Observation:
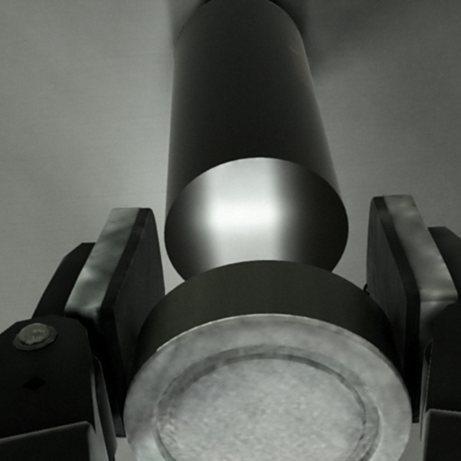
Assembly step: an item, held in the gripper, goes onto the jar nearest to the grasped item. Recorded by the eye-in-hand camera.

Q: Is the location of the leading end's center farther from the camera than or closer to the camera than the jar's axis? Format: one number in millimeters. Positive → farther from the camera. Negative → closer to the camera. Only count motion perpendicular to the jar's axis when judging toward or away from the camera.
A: -13.3
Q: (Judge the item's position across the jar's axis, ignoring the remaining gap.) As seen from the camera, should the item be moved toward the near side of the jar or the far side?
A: far
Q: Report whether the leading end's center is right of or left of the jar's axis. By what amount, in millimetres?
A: 0.5 mm left
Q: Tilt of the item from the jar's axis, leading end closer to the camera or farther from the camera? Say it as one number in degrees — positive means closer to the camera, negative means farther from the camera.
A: -5
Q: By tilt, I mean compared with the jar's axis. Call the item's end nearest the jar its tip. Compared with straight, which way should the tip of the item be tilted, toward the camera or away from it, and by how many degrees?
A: Toward the camera, 5°
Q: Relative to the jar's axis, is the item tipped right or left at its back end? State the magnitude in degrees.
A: 3° left
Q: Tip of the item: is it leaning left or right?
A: Right.
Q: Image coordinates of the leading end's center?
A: (266, 368)
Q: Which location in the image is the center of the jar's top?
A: (256, 238)
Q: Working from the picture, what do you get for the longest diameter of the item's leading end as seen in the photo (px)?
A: 263
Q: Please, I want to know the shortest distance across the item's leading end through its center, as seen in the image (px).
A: 193
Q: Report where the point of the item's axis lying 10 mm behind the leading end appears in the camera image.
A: (266, 416)
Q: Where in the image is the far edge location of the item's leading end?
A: (274, 453)
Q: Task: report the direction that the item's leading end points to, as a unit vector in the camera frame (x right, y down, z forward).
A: [0.01, -0.63, 0.77]
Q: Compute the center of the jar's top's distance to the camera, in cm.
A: 15.3 cm
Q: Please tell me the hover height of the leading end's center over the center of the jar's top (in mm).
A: 49.2
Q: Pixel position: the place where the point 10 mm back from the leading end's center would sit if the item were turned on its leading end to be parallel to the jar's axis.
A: (271, 420)
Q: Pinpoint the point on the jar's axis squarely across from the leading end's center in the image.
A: (274, 420)
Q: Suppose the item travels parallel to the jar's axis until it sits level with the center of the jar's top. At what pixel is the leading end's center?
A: (249, 187)
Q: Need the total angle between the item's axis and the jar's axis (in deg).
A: 6
